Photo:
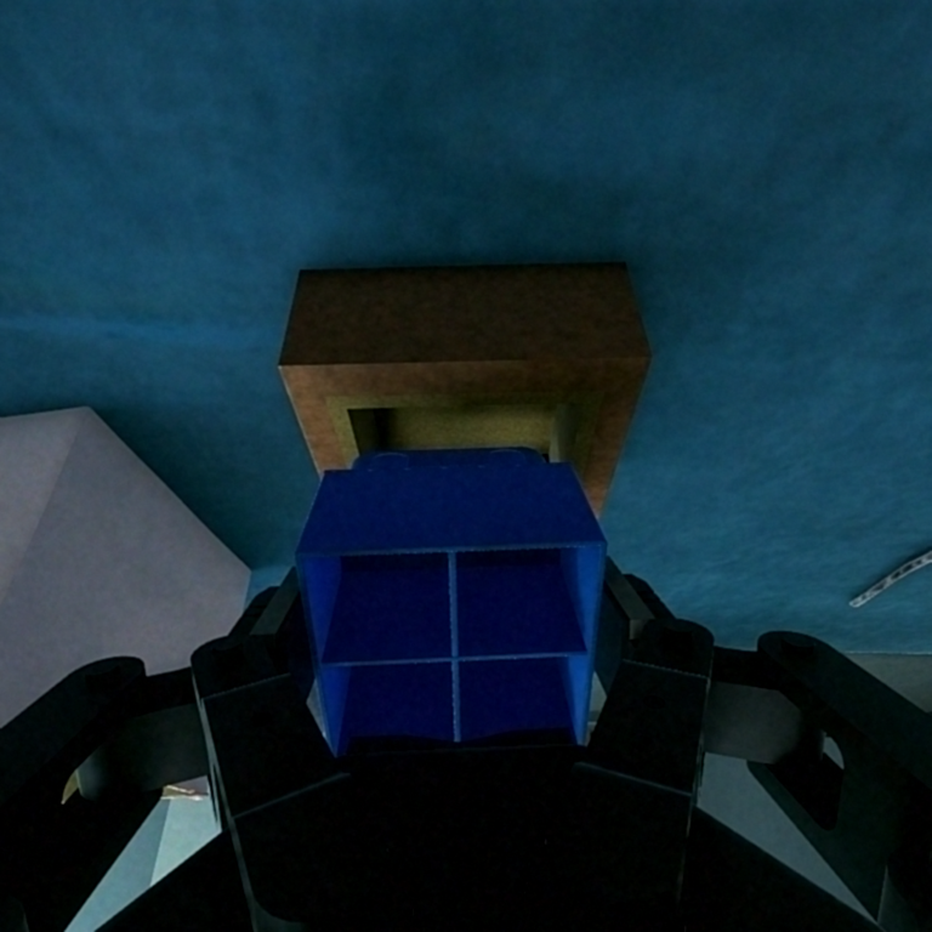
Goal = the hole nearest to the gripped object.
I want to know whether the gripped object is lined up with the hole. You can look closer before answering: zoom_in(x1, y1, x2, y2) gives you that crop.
zoom_in(210, 330, 700, 820)
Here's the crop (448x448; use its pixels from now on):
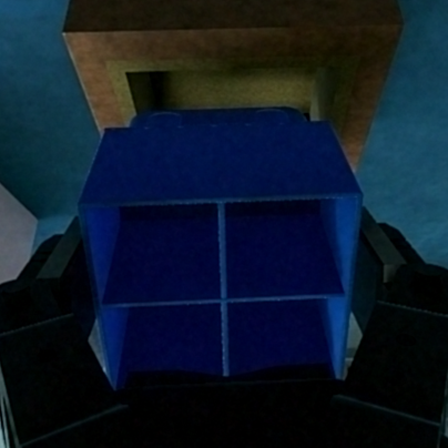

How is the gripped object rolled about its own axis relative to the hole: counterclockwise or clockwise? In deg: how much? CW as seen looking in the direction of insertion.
1 degree clockwise

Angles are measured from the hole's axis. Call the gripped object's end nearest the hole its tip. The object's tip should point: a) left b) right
b

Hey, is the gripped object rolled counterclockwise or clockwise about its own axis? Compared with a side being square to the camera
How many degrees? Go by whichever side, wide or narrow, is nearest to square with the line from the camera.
1 degree clockwise

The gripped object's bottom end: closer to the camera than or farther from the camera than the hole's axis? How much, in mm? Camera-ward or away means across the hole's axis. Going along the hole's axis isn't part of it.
0.9 mm closer

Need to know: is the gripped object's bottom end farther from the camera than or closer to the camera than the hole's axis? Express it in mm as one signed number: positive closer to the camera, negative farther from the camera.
+0.9

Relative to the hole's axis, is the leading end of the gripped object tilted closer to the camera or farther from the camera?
Farther

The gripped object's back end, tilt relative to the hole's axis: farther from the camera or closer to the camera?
Closer
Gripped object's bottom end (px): (219, 186)
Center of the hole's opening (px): (234, 131)
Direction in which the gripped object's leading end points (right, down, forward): [-0.05, -0.44, 0.90]
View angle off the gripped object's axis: 33 degrees
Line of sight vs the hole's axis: 55 degrees
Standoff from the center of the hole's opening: 23.2 mm
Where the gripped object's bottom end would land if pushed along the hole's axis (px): (219, 129)
